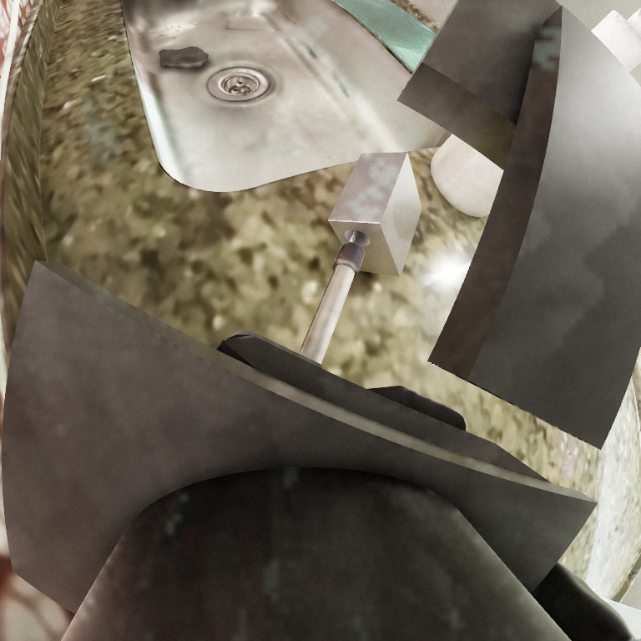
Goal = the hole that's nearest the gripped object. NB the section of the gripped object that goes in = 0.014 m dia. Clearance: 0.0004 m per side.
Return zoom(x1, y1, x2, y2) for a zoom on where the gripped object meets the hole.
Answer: zoom(270, 200, 400, 330)
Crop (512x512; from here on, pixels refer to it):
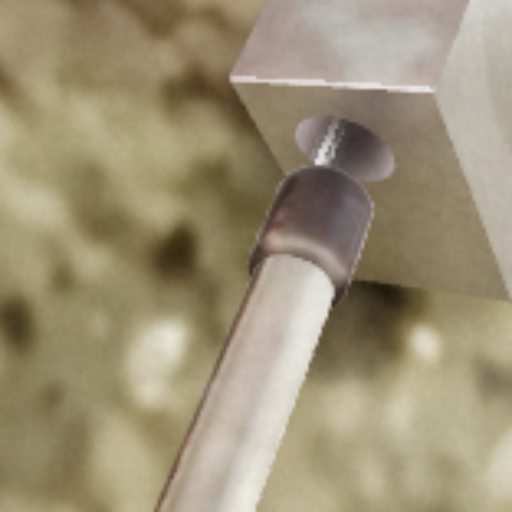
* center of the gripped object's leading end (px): (327, 197)
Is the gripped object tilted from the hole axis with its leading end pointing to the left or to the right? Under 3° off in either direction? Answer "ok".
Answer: ok
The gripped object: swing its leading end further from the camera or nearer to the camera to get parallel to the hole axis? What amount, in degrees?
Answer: nearer, 14°
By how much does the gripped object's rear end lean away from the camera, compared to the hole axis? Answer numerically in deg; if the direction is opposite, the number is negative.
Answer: -14
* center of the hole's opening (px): (344, 150)
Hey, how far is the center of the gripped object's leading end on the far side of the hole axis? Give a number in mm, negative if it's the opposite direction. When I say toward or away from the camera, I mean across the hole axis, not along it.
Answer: 4.2
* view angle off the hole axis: 58°
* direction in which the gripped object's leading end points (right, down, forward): [0.32, -0.80, 0.51]
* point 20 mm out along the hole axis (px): (295, 266)
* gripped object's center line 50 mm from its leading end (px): (218, 481)
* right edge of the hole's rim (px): (393, 170)
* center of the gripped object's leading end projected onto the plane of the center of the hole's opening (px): (341, 165)
